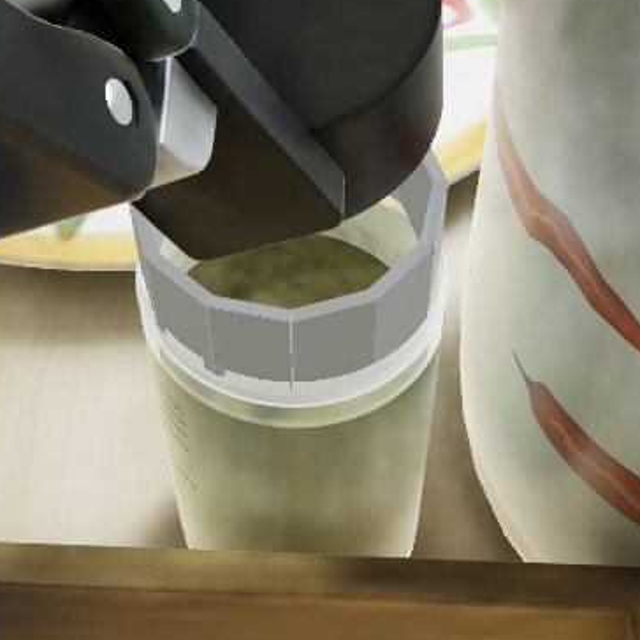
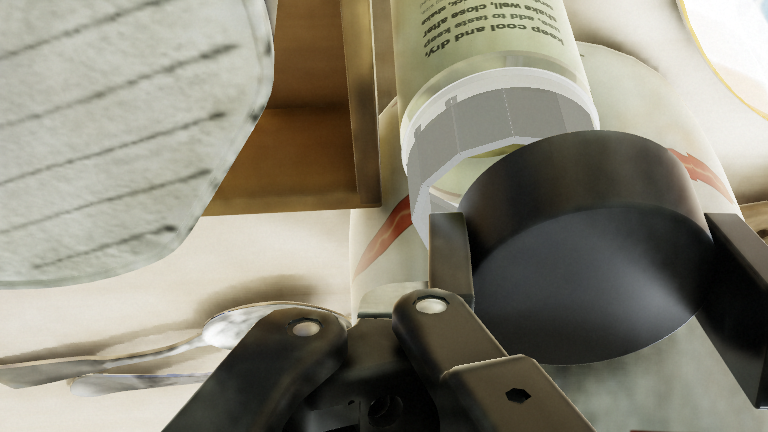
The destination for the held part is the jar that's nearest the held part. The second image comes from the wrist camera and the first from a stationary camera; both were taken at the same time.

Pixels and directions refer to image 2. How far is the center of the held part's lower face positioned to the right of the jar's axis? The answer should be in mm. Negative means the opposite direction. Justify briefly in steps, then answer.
Leading end at (570, 221), jar at (513, 211)
Gap along the axis ≈ 6.9 mm
Pushed straight on, it lands at (564, 197)
Its miss has a component of 53.1 px to the right
Scale that way ≈ 4.7 px/mm
Offset = 53.1 / 4.7 = 11.3 mm
Final answer: 11.3

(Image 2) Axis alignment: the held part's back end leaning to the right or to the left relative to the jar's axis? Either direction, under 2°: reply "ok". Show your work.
Leading end at (570, 221)
20 mm back along its center line: (589, 295)
If it were straight, that would be at (589, 298)
The difference has a component of 0.3 px to the left
At about 5.33 px/mm, that's 0.3 / 5.33 = 0.1 mm
Its back end leans asin(0.1 / 20) = 0° that way
Final answer: ok

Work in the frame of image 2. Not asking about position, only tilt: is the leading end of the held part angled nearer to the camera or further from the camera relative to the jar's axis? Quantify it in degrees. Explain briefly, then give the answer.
If it were straight, the held part would be seen about 50° from end-on
It's seen about 47° from end-on
Its back end leans 50 - 47 = 3° nearer to the camera, so its leading end points further from the camera
Final answer: Further, 3°

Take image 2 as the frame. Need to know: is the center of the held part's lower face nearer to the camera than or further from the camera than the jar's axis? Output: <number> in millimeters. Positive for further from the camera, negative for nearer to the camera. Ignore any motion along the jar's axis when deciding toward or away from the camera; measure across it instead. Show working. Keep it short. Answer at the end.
Image 2: leading end at (570, 221), jar at (513, 211)
Image 1: leading end at (260, 96), jar at (286, 187)
Let g be the gap along the axis, d the offset away from image 2's camera, and s the offset to the right in image 2
s ≈ 11.3 mm
In image 2 it looks 4.2 mm out along the axis: 0.75 g + 0.66 d - 0.03 s = 4.2
In image 1 it looks -2.9 mm across the axis (right is positive): 0.99 d - 0.17 s = -2.9
Solving: g = 6.9 mm, d = -1.0 mm
Final answer: -1.0

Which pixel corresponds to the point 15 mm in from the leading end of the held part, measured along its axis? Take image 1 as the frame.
(249, 20)

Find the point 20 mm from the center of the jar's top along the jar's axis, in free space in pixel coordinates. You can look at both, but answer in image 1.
(281, 89)

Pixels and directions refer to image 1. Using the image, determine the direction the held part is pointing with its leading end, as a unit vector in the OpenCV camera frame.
[0.16, 0.56, 0.81]

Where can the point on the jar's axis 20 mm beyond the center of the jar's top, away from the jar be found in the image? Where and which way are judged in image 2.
(527, 284)

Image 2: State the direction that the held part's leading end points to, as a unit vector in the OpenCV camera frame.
[-0.02, -0.71, 0.70]

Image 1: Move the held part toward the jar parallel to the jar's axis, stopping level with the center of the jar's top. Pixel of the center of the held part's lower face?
(263, 128)
